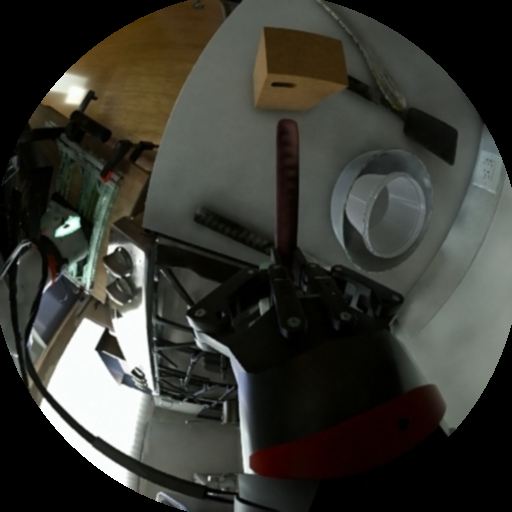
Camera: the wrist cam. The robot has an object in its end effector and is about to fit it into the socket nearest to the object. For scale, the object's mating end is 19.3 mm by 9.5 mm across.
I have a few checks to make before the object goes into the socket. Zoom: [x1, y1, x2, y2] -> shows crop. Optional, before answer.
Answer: [200, 10, 380, 190]
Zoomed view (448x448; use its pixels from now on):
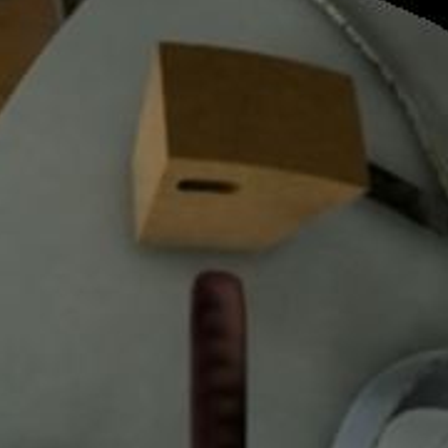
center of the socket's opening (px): (209, 186)
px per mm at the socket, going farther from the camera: 1.0
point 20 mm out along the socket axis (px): (212, 237)
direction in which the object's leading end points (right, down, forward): [-0.04, -0.90, -0.43]
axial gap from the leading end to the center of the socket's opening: 33.2 mm
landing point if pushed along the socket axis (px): (210, 186)
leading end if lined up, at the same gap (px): (214, 272)

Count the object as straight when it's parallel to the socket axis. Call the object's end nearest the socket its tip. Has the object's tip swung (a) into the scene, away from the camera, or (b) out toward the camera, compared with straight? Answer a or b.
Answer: a

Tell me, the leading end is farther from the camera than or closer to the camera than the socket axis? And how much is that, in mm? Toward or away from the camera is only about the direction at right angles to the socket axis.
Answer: Can't tell exactly from this view: somewhere between 2.0 mm closer and 9.0 mm farther. I'd look again from closer, or from another side.

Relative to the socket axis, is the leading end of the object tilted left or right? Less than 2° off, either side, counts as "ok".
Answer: ok
